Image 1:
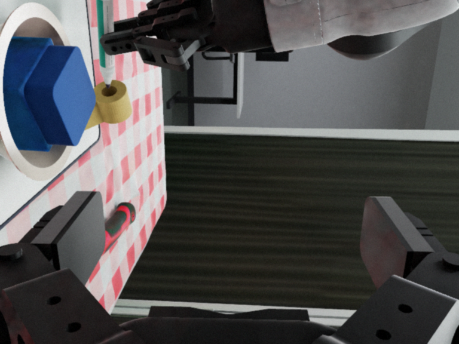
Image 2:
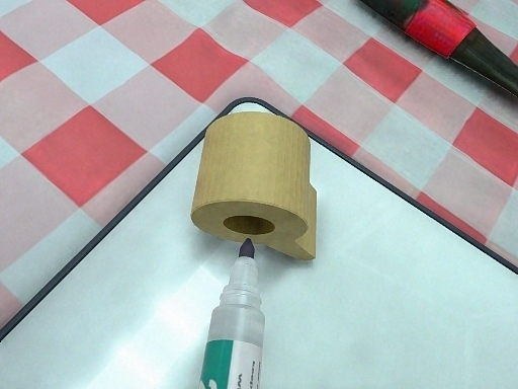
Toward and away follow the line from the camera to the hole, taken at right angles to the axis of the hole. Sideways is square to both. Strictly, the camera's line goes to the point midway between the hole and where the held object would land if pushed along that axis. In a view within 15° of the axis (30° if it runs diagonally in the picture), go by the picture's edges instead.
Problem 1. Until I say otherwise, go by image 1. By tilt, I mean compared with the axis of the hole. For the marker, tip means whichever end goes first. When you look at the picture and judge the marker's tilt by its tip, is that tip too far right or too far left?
The tip is too far left.
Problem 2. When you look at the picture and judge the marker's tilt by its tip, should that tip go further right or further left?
The tip should go further right.
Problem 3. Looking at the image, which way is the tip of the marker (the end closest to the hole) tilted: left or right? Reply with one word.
left
